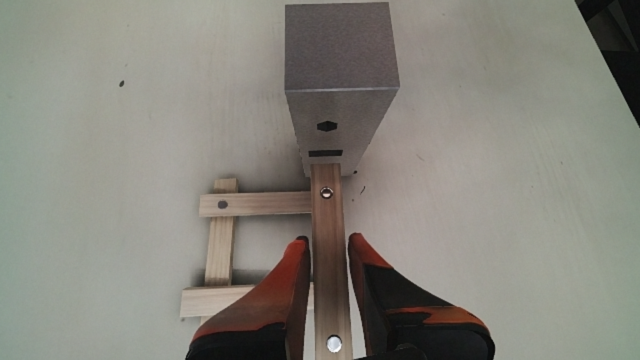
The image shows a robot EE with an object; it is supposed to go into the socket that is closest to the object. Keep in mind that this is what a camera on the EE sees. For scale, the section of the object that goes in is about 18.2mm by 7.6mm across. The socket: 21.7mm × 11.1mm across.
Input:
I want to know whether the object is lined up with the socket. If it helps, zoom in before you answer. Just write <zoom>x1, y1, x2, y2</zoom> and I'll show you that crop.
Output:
<zoom>240, 120, 420, 300</zoom>
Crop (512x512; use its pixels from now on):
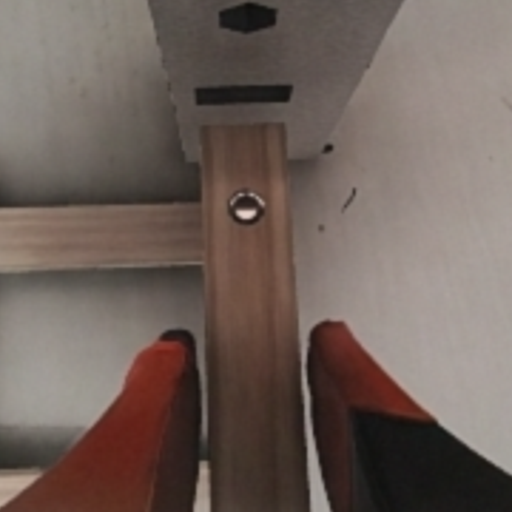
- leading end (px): (242, 129)
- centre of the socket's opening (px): (242, 95)
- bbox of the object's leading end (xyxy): [199, 121, 285, 136]
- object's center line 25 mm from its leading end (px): (247, 244)
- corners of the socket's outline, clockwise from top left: (193, 87), (293, 84), (288, 102), (195, 105)
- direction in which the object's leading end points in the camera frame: [-0.04, -0.96, 0.27]
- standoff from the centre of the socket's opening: 9.1 mm
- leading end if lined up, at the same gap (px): (244, 133)
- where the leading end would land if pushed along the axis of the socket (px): (240, 89)
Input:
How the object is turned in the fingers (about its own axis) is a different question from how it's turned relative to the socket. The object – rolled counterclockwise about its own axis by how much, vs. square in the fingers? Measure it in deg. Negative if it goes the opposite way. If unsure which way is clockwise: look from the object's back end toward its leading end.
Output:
-2
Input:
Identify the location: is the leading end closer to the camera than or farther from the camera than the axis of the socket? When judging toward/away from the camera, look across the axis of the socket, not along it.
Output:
closer
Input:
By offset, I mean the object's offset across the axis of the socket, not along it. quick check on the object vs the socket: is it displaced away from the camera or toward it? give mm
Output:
toward the camera, 3.3 mm
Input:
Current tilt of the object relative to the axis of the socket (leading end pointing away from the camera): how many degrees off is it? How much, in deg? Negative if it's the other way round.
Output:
2
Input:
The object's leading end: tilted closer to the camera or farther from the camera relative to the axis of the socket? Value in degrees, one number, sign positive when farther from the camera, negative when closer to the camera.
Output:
2
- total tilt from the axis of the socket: 2°
